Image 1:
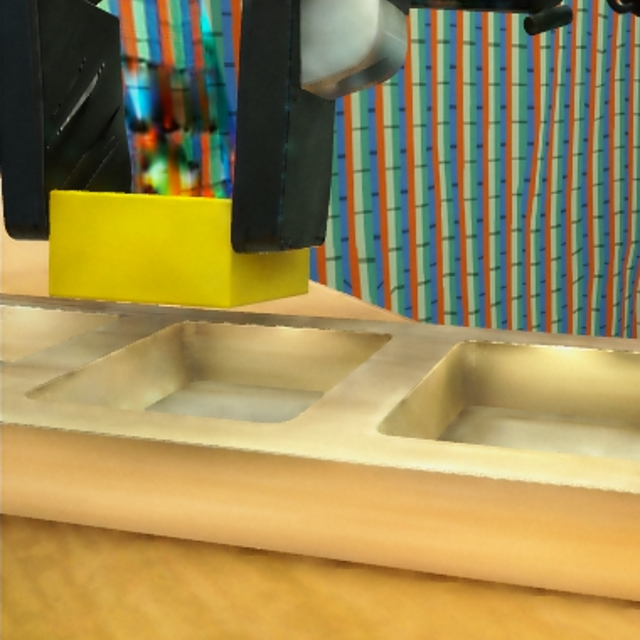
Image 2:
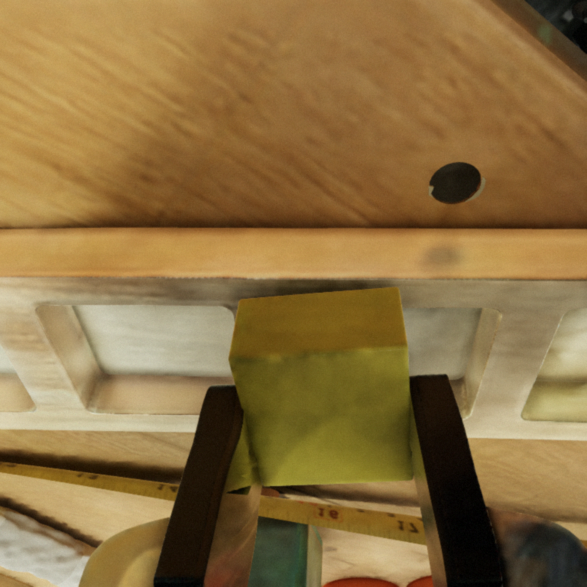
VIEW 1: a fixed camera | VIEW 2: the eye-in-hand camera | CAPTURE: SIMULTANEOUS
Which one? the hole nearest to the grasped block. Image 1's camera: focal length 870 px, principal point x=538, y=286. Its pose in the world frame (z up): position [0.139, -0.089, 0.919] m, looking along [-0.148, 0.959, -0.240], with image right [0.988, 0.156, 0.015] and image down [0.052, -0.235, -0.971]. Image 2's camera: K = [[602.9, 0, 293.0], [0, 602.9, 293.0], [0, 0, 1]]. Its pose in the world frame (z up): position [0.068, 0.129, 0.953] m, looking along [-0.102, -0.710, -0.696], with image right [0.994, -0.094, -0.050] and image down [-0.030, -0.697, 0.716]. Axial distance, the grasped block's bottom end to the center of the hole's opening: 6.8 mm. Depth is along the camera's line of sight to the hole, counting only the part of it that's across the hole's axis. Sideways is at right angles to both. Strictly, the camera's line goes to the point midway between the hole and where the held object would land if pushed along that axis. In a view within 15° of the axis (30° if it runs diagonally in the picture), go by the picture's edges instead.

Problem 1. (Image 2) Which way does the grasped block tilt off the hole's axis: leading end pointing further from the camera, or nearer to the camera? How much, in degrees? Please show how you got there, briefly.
Leading end at x=327, y=360
10 mm back along its center line: x=327, y=398
If it were straight, that would be at x=326, y=405
The difference has a component of 5.8 px nearer to the camera
At about 3.24 px/mm, that's 5.8 / 3.24 = 1.8 mm
Its tail end leans asin(1.8 / 10) = 10° that way, so its leading end points further from the camera
So: further, 10°
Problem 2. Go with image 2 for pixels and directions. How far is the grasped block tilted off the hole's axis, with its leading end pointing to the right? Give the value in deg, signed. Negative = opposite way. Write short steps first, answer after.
Leading end at x=327, y=360
10 mm back along its center line: x=327, y=398
If it were straight, that would be at x=326, y=405
The difference has a component of 0.9 px to the right
At about 5.66 px/mm, that's 0.9 / 5.66 = 0.2 mm
Its tail end leans asin(0.2 / 10) = 1° that way, so its leading end points to the left
So: -1
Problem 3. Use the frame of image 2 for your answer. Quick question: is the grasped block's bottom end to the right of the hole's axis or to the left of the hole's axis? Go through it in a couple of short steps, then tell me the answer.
Leading end at x=327, y=360, hole at x=388, y=368
Gap along the axis ≈ 6.8 mm
Pushed straight in, it lands at x=327, y=333
Its miss has a component of 59.4 px to the left
Scale that way ≈ 4.95 px/mm
Offset = 59.4 / 4.95 = 12.0 mm
So: left
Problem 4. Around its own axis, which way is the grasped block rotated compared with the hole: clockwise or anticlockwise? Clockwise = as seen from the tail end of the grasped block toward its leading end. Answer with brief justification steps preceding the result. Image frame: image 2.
Across its leading end, its midline runs from x=254, y=365 to x=402, y=355
Matched to the hole, that would run from x=253, y=360 to x=402, y=360
So it's rolled about 6° anticlockwise
So: anticlockwise
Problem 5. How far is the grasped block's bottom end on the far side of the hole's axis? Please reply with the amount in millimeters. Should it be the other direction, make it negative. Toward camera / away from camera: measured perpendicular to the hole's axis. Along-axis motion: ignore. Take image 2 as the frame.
-12.0
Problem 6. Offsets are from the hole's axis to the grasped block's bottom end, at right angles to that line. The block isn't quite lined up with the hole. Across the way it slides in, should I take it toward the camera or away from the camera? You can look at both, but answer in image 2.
away
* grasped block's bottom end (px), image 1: x=191, y=295
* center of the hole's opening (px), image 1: x=226, y=363
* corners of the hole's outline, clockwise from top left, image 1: x=14, y=397, x=183, y=320, x=396, y=336, x=287, y=425
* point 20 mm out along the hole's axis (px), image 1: x=217, y=232
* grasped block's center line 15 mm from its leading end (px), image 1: x=194, y=203
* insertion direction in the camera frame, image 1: [-0.01, 0.97, 0.24]
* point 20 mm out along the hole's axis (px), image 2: x=394, y=455
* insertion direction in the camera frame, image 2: [0.05, -0.72, 0.70]
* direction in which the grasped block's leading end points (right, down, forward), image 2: [0.05, -0.58, 0.81]
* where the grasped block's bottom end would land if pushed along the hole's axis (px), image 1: x=194, y=336
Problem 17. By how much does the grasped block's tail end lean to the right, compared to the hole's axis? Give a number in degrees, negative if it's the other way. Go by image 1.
6
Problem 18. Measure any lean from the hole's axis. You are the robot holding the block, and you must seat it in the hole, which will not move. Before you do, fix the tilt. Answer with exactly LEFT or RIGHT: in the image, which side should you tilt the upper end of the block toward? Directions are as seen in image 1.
LEFT
